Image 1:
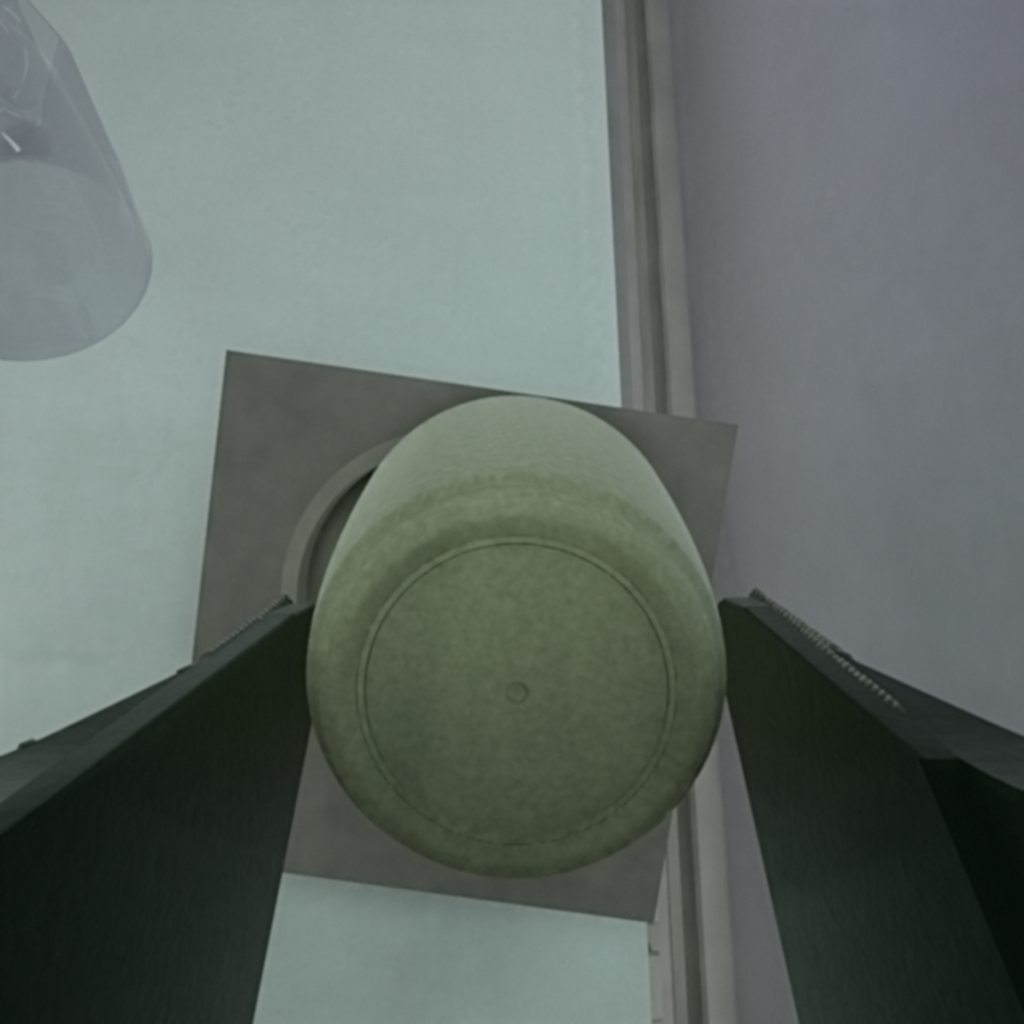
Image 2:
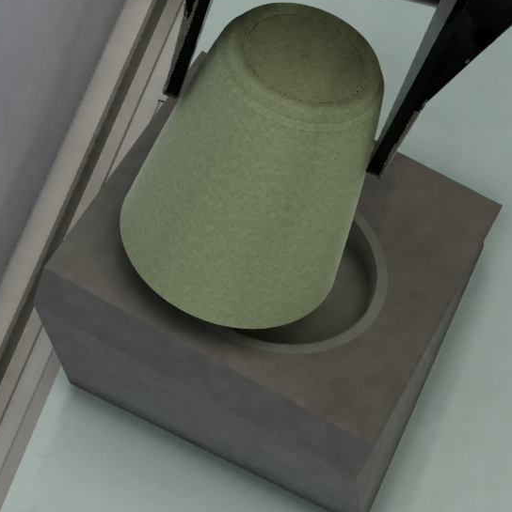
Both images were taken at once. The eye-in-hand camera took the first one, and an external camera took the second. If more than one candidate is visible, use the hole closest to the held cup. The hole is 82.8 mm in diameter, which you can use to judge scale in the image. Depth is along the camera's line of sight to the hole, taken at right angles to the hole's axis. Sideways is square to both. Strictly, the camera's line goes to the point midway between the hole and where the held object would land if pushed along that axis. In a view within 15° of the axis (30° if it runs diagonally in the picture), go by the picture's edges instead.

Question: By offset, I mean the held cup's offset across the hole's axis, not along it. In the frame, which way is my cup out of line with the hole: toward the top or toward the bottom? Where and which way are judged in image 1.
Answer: top

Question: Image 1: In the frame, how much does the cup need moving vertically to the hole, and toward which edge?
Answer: 12.5 mm, toward the bottom edge

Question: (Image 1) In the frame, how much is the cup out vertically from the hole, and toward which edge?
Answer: 12.5 mm, toward the top edge

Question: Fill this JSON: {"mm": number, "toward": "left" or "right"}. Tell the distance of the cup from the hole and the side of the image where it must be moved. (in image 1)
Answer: {"mm": 16.3, "toward": "left"}

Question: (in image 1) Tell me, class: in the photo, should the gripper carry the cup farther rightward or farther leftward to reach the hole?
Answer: It should carry it farther leftward.

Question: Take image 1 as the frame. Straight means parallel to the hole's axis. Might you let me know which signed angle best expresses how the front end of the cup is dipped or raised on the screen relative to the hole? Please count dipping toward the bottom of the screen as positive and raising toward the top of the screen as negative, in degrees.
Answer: -1.6°

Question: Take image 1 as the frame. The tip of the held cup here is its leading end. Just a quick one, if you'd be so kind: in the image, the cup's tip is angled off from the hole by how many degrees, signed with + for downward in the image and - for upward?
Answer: -1.6°
